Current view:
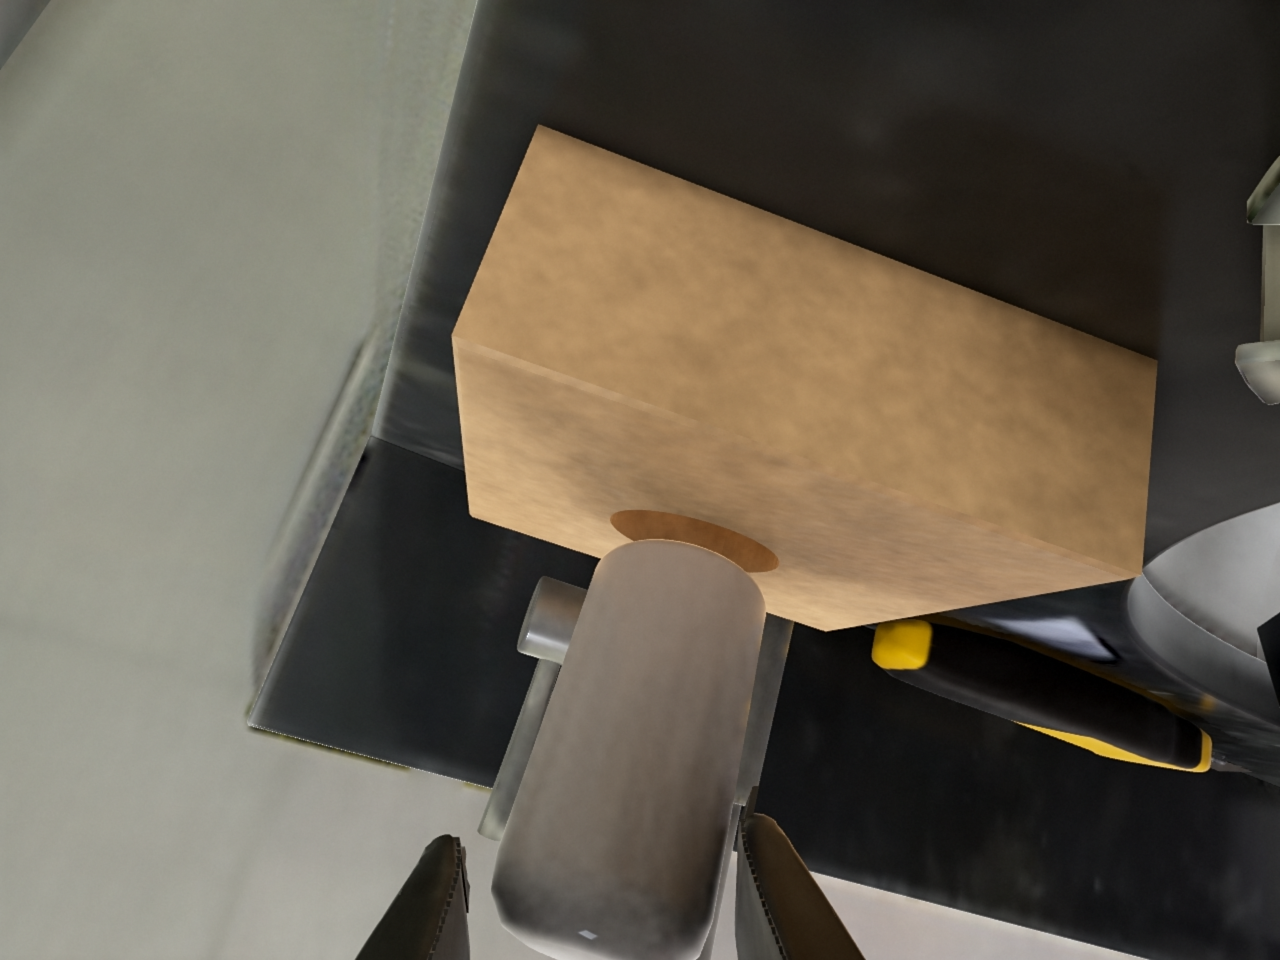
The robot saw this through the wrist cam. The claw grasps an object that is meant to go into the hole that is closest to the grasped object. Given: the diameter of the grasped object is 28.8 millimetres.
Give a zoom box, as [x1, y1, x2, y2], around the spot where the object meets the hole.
[390, 190, 1160, 960]
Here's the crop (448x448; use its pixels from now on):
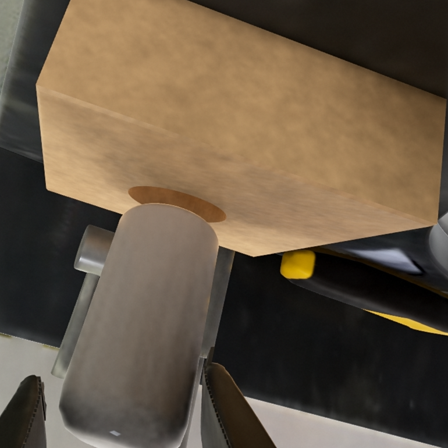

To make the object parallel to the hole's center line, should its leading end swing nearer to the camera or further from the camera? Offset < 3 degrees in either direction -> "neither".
Nearer

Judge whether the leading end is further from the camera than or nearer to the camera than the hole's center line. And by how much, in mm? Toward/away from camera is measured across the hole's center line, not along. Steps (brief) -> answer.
Leading end at [169, 230], hole at [176, 205]
Gap along the axis ≈ 8.3 mm
Pushed straight in, it lands at [176, 203]
Its miss has a component of 1.8 px nearer to the camera
Scale that way ≈ 0.85 px/mm
Offset = 1.8 / 0.85 = 2.1 mm
Final answer: Nearer, 2.1 mm
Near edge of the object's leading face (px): [176, 203]
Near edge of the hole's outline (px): [180, 191]
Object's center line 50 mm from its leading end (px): [119, 424]
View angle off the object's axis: 59 degrees
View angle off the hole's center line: 76 degrees
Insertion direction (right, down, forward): [0.27, -0.91, 0.31]
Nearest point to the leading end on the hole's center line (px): [169, 232]
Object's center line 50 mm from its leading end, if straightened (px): [118, 421]
